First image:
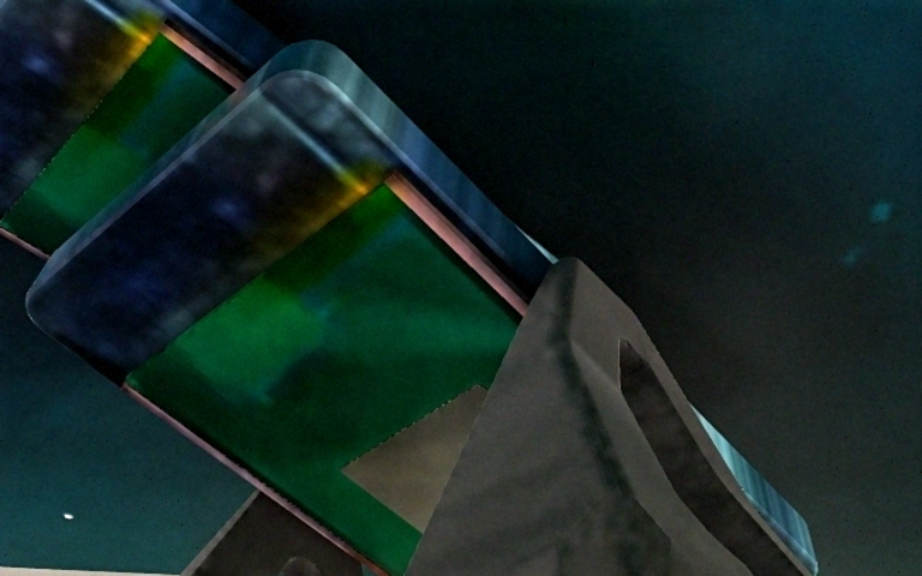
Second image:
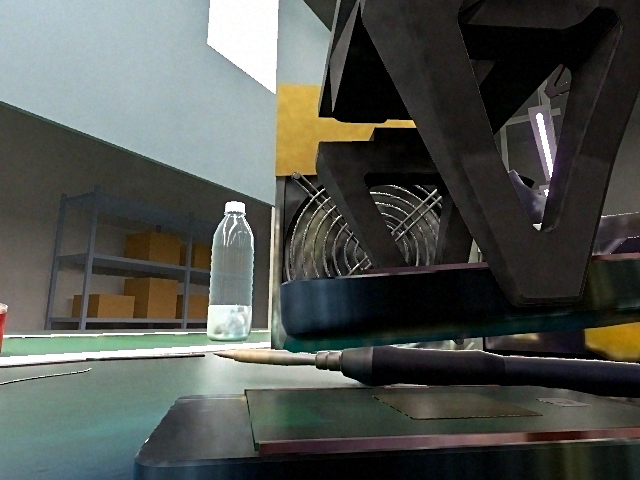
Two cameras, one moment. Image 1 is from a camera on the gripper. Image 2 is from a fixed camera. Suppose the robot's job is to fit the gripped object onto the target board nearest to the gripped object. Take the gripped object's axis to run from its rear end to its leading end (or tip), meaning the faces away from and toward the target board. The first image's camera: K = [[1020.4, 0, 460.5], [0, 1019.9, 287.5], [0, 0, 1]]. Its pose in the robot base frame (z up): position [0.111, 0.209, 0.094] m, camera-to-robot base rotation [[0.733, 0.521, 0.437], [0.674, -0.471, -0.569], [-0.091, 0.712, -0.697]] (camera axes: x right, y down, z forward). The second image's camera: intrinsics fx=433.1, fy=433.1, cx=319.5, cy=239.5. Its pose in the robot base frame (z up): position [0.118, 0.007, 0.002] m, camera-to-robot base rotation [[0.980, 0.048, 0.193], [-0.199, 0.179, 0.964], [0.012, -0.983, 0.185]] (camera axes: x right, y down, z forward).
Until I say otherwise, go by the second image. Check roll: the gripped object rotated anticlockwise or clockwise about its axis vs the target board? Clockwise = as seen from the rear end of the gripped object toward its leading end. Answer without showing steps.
clockwise
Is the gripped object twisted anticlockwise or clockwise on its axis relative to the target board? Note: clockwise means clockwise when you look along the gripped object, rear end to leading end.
clockwise
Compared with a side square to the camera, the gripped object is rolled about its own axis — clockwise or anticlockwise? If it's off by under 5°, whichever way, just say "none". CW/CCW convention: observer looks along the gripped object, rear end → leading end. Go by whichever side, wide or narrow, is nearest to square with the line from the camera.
anticlockwise
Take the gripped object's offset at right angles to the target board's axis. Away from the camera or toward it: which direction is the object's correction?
Toward the camera.
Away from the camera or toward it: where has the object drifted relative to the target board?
Away from it
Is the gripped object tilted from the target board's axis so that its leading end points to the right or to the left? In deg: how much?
right, 7°
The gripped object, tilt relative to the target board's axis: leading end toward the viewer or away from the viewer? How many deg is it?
toward, 4°
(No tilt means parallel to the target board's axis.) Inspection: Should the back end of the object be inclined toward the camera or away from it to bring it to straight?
The back end should be inclined 4° toward the camera.
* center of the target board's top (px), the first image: (307, 292)
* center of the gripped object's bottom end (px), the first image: (458, 395)
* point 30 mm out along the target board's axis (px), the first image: (264, 448)
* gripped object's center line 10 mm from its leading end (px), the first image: (453, 444)
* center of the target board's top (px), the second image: (440, 403)
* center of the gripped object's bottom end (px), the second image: (489, 332)
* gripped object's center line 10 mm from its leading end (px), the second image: (482, 295)
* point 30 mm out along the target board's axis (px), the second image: (435, 267)
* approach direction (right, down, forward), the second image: [-0.01, 0.98, -0.18]
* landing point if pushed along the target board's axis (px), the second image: (492, 391)
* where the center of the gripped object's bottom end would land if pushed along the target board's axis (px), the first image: (466, 322)
